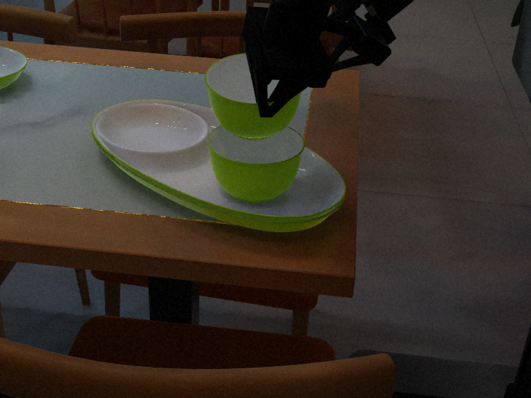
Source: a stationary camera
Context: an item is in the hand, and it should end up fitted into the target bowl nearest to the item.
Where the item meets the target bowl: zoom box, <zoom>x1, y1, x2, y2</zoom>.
<zoom>160, 40, 340, 220</zoom>
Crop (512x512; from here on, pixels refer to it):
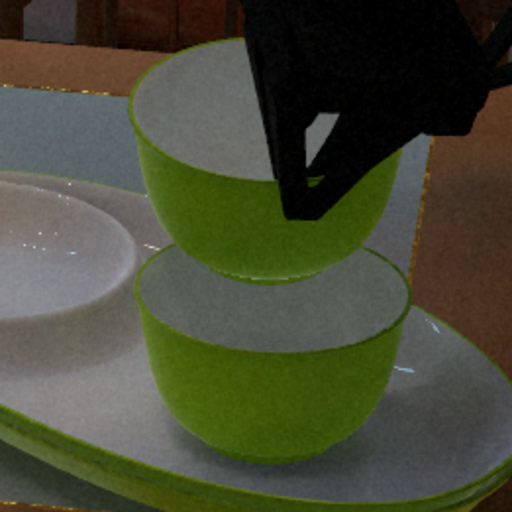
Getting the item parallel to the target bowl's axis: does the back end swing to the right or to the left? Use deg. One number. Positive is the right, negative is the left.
0
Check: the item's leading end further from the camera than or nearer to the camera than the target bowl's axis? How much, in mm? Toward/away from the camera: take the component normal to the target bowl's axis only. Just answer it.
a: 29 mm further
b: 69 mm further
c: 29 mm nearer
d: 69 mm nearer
a
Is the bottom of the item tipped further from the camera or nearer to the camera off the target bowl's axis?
further
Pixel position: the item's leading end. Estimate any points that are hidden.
(266, 244)
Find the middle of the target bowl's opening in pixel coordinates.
(273, 287)
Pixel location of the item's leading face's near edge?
(264, 285)
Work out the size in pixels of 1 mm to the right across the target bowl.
2.5
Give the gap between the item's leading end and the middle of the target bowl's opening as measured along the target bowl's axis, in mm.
5
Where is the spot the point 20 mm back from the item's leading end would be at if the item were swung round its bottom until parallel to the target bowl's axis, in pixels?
(267, 200)
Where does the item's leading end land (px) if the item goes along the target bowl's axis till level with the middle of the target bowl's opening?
(265, 255)
